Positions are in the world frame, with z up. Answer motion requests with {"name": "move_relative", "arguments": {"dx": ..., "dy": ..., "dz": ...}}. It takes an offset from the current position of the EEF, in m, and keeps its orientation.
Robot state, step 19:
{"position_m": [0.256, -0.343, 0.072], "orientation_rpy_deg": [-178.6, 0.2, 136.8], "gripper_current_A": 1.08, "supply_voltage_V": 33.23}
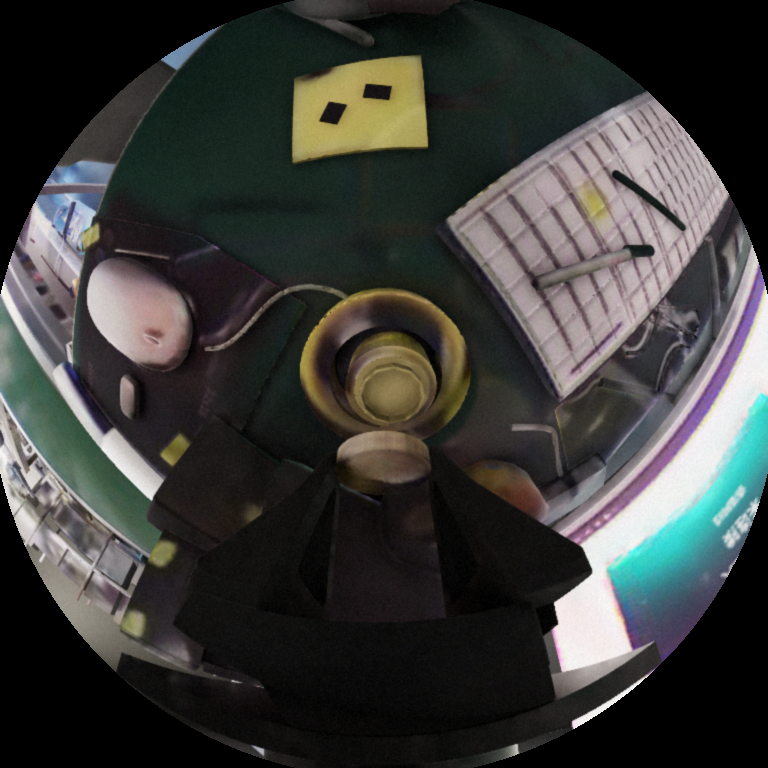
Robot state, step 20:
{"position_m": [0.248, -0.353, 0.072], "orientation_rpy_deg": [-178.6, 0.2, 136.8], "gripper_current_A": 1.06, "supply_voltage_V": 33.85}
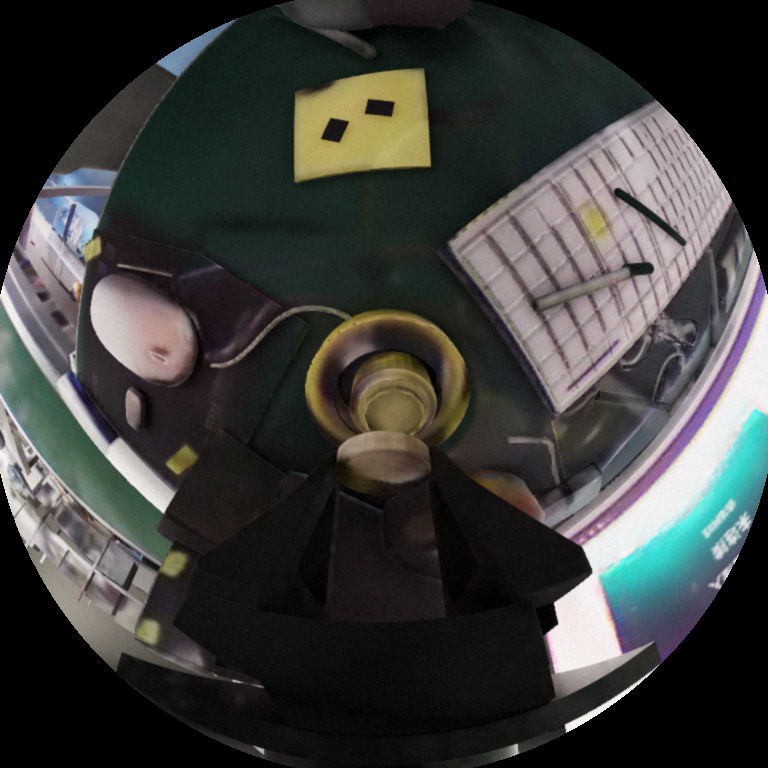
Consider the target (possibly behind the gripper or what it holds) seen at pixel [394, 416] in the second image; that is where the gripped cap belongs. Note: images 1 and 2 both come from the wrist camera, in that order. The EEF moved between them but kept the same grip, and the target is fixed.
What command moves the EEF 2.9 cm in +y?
{"name": "move_relative", "arguments": {"dx": 0.000, "dy": 0.029, "dz": 0.000}}

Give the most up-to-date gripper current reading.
1.06 A

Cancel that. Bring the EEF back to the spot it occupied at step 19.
{"name": "move_relative", "arguments": {"dx": 0.008, "dy": 0.010, "dz": 0.000}}
